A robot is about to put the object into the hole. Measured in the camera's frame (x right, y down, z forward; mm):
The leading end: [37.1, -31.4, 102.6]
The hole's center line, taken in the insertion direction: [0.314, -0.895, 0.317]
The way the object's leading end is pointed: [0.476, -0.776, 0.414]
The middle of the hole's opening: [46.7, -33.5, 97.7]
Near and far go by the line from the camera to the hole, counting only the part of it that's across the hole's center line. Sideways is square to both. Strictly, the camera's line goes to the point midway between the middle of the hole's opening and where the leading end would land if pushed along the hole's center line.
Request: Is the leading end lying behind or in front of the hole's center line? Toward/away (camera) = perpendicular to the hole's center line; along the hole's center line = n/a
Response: Behind

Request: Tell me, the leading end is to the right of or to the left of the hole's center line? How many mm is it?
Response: 10 mm left

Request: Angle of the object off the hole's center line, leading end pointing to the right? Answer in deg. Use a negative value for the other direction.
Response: 8

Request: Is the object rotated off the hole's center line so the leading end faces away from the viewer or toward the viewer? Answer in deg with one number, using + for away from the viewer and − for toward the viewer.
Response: 10
